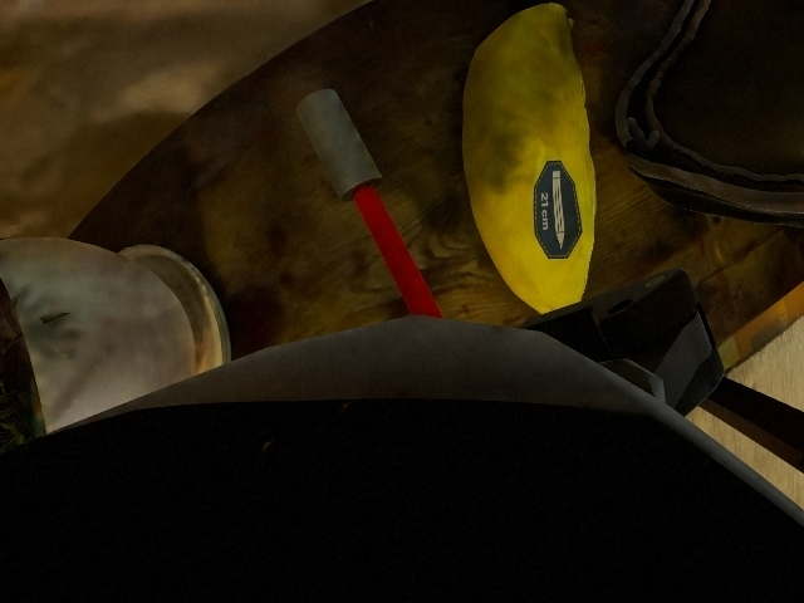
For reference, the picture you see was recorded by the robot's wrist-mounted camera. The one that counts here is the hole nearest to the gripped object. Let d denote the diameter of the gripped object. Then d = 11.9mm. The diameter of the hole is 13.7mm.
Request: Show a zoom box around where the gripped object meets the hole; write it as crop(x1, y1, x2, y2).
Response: crop(320, 130, 450, 260)
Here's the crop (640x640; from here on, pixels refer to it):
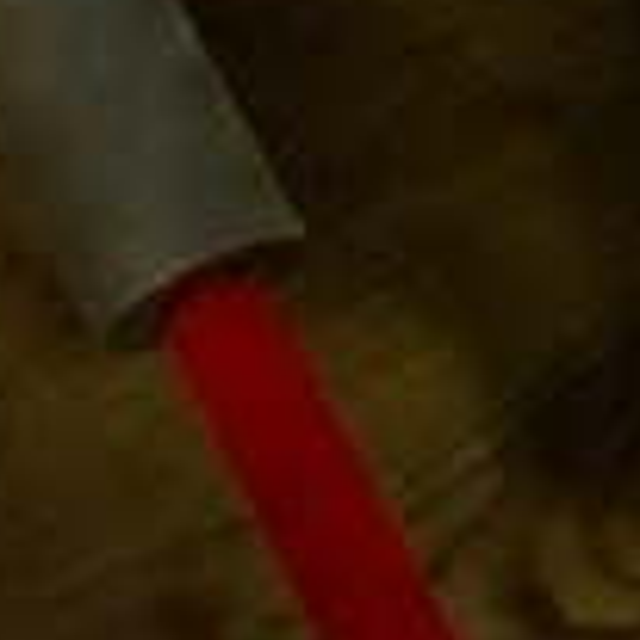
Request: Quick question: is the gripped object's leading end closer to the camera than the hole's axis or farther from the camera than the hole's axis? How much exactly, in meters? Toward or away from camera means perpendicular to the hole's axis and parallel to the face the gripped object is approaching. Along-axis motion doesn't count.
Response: Can't tell exactly from this view: probably between 0.0110 m closer and 0.0000 m. A closer look or another angle would help.
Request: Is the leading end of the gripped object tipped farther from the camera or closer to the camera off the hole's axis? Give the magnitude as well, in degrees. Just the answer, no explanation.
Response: farther, 21 deg
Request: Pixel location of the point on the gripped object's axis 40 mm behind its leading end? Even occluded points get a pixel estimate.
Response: (369, 605)
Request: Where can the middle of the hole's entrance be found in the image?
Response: (205, 297)
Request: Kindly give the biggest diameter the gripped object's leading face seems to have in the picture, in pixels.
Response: 106 px
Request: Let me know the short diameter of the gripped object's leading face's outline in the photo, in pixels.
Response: 62 px
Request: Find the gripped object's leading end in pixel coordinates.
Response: (211, 305)
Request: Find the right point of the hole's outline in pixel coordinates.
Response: (263, 268)
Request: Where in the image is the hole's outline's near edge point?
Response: (197, 281)
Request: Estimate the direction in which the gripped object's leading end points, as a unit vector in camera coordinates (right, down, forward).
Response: [-0.42, -0.84, 0.34]
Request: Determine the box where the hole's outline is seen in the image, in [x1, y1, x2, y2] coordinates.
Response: [147, 264, 263, 330]
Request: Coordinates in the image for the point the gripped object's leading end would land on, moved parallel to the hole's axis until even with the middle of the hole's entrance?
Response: (201, 286)
